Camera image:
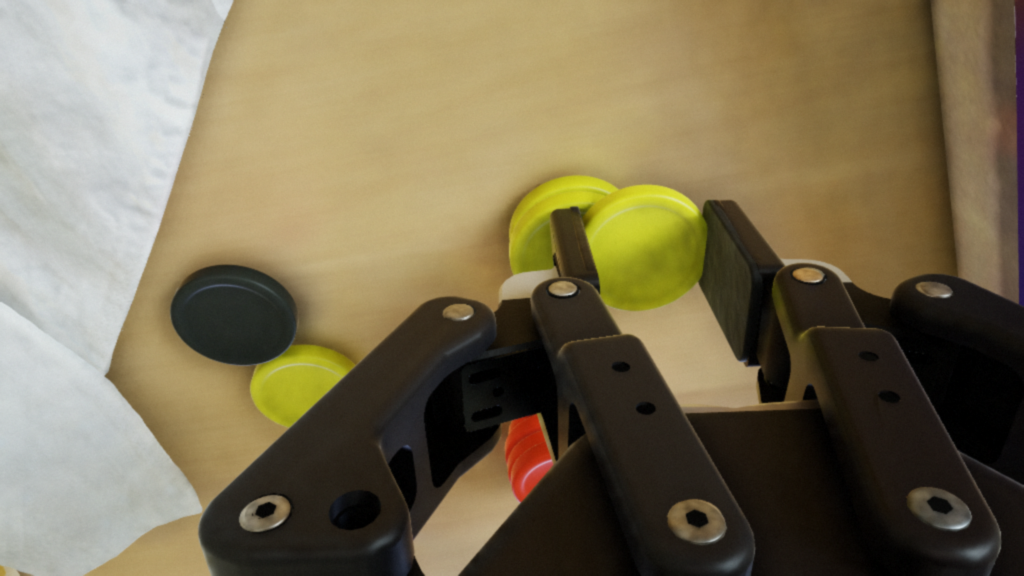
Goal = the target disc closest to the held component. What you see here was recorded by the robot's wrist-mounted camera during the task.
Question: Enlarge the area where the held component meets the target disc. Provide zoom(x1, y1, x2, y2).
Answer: zoom(480, 0, 860, 380)
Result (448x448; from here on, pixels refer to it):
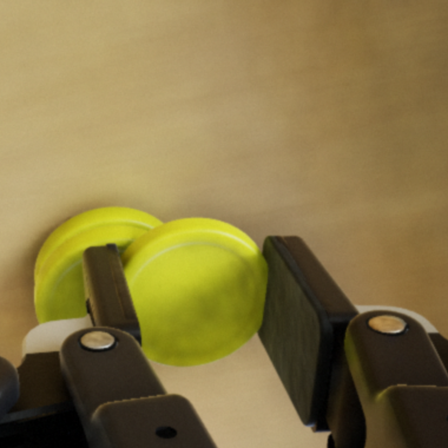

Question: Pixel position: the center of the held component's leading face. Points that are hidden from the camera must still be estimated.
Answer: (187, 288)

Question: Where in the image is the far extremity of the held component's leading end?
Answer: (202, 350)

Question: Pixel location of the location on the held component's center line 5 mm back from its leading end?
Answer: (191, 300)

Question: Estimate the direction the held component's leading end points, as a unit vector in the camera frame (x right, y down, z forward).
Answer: [-0.02, -0.55, 0.84]

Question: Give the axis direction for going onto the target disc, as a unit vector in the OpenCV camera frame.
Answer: [-0.06, -0.63, 0.78]

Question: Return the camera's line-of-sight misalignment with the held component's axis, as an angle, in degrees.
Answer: 32°

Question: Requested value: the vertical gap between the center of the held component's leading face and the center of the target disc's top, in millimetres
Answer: 1.8 mm

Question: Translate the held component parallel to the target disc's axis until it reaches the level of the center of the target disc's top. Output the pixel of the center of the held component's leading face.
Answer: (185, 283)

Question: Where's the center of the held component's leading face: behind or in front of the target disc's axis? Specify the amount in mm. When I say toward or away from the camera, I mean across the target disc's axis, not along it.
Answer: in front, 0.3 mm

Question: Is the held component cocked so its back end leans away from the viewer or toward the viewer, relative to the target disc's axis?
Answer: toward
